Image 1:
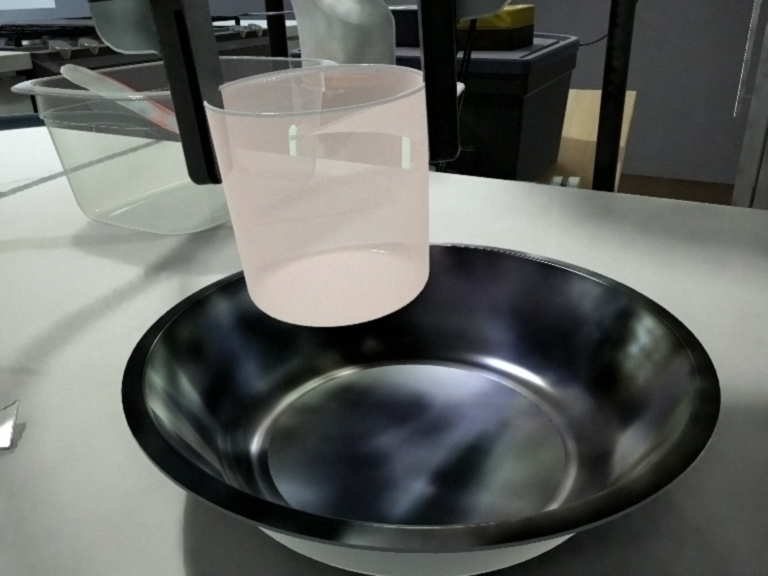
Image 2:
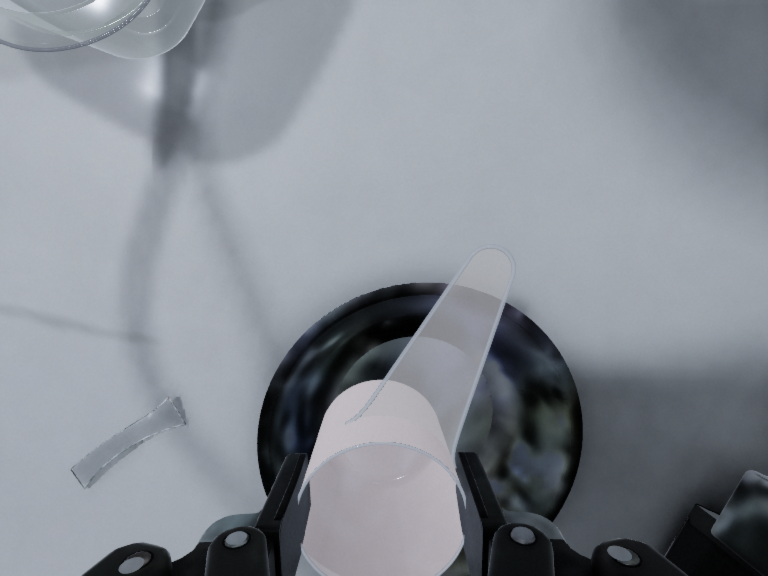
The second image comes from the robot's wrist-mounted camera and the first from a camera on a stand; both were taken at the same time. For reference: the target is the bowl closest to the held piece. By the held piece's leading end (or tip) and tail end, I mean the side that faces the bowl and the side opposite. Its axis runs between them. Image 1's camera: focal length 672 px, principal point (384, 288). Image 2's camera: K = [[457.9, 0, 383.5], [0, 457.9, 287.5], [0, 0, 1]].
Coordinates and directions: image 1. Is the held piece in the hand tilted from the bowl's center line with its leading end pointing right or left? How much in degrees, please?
Right, 3°
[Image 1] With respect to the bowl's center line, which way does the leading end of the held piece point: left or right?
Right
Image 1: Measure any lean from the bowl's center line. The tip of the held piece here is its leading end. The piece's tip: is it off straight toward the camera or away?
Away, by 4°.
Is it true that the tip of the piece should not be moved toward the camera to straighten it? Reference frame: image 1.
No
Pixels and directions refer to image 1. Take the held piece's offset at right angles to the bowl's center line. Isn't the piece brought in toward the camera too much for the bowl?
No
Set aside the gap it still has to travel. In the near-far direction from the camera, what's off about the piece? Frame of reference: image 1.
It's too far from the camera.
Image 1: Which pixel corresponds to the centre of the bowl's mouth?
(415, 336)
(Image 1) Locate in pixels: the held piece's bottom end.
(340, 285)
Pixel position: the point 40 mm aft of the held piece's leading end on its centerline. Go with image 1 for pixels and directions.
(320, 123)
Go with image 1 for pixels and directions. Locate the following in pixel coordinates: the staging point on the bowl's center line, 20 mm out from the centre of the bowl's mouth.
(414, 258)
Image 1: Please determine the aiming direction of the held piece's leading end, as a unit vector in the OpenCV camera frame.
[0.07, 0.88, 0.47]
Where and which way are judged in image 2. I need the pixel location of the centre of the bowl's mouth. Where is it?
(424, 444)
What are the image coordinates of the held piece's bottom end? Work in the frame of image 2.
(380, 431)
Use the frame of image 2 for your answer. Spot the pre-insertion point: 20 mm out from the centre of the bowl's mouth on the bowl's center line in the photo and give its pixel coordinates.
(433, 471)
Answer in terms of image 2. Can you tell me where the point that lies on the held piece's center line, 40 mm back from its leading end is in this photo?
(381, 502)
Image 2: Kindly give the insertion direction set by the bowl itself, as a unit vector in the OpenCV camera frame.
[-0.07, -0.14, 0.99]
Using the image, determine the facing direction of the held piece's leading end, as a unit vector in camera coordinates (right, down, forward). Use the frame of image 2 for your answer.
[-0.01, -0.21, 0.98]
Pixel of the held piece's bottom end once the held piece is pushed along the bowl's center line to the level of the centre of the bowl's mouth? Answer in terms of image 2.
(379, 421)
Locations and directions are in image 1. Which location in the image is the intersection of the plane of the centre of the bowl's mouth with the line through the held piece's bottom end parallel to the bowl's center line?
(341, 317)
